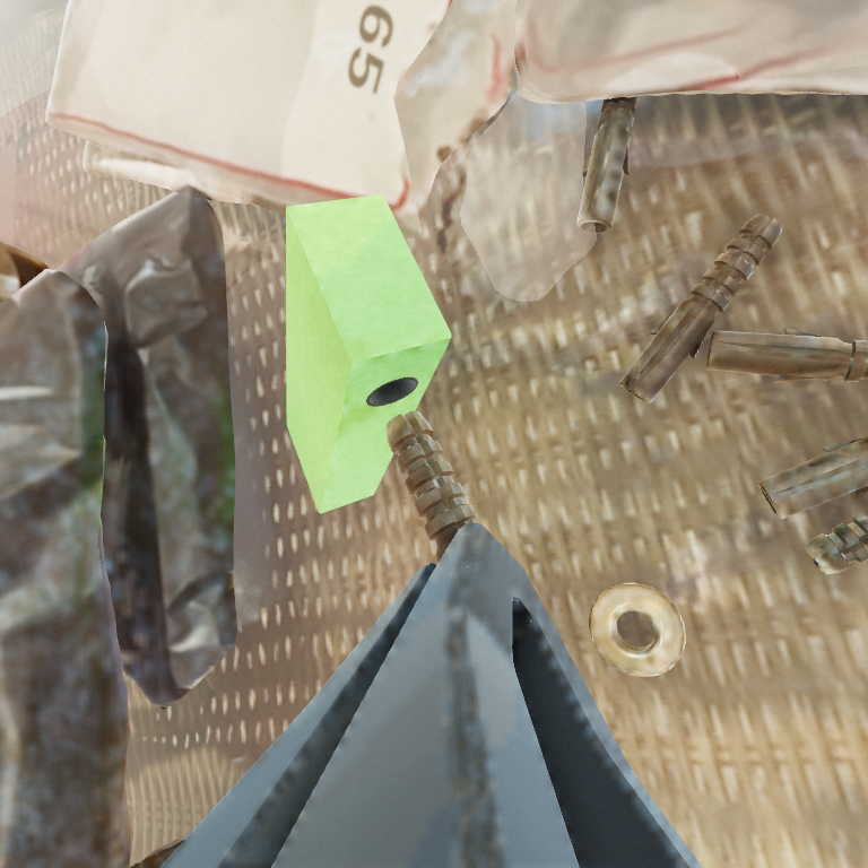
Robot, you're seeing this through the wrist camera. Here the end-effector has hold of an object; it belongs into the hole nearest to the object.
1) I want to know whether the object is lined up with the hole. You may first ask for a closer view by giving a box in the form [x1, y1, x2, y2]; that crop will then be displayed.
[320, 330, 570, 580]
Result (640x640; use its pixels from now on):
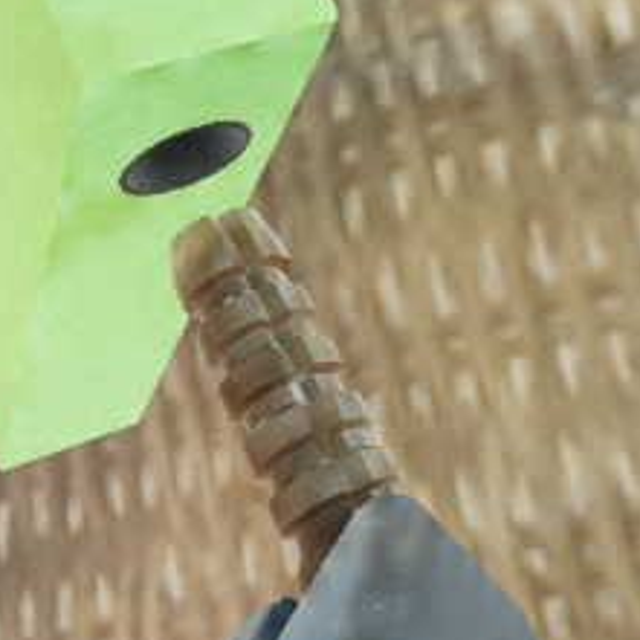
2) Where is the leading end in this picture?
[211, 230]
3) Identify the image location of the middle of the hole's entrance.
[186, 159]
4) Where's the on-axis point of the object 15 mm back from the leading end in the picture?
[291, 401]
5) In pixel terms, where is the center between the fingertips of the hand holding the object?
[386, 606]
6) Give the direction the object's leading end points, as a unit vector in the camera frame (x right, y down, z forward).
[-0.41, -0.83, 0.37]
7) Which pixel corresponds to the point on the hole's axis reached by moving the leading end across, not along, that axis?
[221, 239]
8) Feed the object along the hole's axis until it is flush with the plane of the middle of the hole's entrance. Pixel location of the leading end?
[175, 148]
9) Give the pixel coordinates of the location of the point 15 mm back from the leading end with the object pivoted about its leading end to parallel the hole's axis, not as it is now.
[288, 408]
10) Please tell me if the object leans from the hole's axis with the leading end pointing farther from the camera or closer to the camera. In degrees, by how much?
6 degrees farther
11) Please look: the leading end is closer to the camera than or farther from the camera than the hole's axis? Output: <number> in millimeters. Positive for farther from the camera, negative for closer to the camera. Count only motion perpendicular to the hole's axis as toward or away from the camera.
-3.0
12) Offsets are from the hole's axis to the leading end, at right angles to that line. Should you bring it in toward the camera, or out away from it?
Out away from it
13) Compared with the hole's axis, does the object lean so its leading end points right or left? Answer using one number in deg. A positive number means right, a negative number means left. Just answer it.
-2
